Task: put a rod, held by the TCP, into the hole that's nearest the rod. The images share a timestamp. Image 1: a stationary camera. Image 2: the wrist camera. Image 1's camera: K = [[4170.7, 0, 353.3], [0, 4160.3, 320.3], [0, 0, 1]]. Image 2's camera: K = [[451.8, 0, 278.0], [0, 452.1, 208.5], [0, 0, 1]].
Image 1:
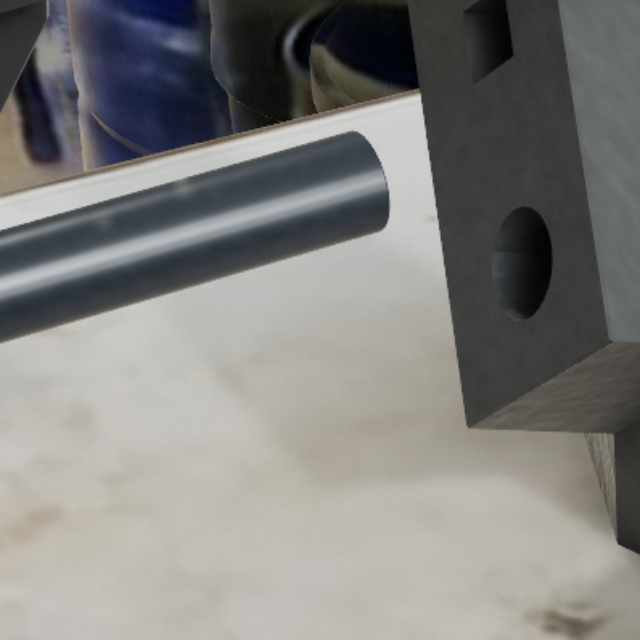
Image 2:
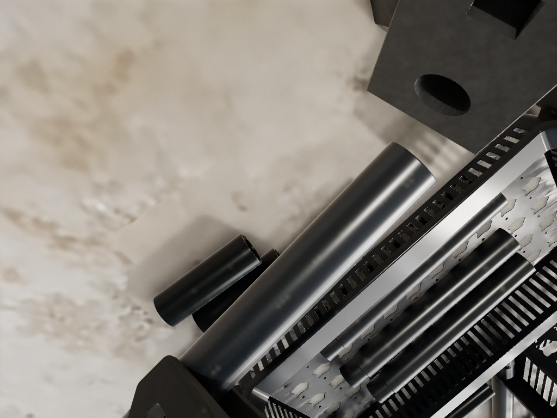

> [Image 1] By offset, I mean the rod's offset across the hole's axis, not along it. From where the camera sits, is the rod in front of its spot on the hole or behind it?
behind

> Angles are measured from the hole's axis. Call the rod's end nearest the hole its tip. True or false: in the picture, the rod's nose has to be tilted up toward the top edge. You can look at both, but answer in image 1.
False

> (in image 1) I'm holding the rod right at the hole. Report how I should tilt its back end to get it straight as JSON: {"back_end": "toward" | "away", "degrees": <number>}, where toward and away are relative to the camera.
{"back_end": "toward", "degrees": 5}

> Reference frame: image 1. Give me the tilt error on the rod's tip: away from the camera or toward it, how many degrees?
Toward the camera, 5°

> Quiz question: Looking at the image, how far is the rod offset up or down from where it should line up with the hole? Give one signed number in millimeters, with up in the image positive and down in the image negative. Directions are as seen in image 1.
+12 mm

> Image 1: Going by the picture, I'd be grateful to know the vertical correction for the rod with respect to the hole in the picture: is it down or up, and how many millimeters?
Down, 12 mm

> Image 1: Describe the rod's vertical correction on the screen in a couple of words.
Move it down
